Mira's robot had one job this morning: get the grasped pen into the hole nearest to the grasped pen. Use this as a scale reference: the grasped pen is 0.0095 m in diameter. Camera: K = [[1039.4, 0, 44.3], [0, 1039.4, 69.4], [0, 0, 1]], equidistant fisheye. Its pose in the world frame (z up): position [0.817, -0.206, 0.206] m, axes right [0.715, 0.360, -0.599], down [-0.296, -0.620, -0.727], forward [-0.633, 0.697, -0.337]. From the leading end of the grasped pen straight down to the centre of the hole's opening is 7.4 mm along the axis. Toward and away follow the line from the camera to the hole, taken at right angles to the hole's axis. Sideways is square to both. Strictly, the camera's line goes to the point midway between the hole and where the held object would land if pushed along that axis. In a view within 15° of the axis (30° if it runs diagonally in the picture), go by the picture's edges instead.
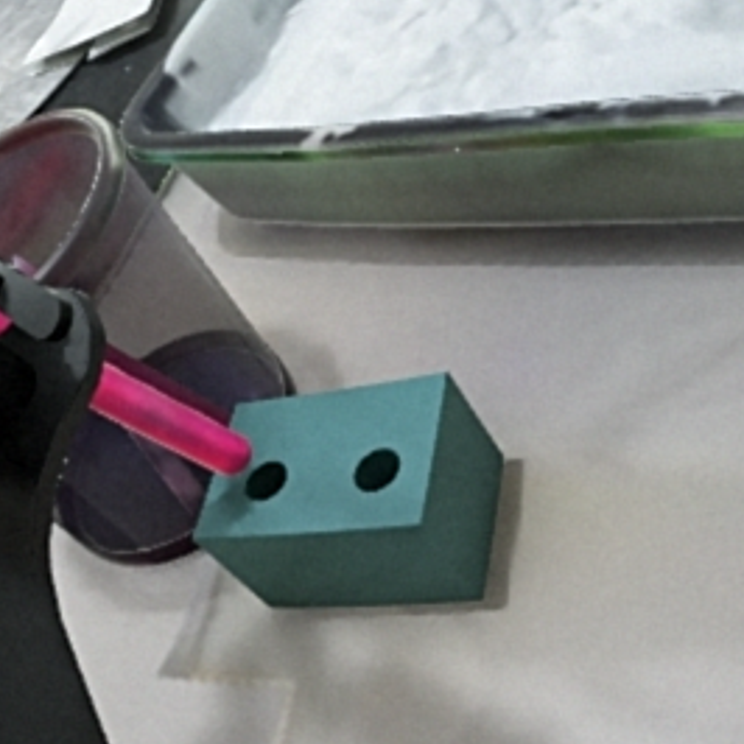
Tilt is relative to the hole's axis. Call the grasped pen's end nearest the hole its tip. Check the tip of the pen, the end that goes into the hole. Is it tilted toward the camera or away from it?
Toward the camera

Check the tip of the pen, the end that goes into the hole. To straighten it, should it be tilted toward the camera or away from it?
Away from it

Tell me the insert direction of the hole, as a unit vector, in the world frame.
[0.00, 0.00, -1.00]

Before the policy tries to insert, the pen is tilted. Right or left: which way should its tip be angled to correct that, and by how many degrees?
Left, 16 degrees

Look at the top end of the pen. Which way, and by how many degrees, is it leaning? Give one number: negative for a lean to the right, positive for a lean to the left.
+16°

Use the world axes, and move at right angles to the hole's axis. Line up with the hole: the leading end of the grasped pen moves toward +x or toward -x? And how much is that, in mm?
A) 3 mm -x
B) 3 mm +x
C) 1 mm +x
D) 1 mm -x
B

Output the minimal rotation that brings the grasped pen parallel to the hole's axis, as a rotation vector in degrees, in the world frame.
[-7, 17, 0]

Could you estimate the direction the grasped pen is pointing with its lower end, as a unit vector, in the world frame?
[0.28, 0.12, -0.95]

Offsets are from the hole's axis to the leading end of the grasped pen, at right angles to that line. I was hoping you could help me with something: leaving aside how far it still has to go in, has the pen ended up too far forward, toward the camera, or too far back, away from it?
back

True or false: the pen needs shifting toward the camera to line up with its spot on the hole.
True
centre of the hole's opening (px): [265, 481]
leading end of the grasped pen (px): [241, 459]
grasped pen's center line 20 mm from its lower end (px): [171, 424]
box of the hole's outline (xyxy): [244, 460, 287, 502]
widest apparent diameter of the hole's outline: 49 px
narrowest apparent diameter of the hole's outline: 33 px
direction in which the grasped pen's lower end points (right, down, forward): [0.82, 0.53, 0.23]
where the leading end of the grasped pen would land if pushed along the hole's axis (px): [257, 476]
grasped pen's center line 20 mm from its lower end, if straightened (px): [194, 409]
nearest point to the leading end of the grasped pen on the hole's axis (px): [249, 464]
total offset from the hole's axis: 3 mm
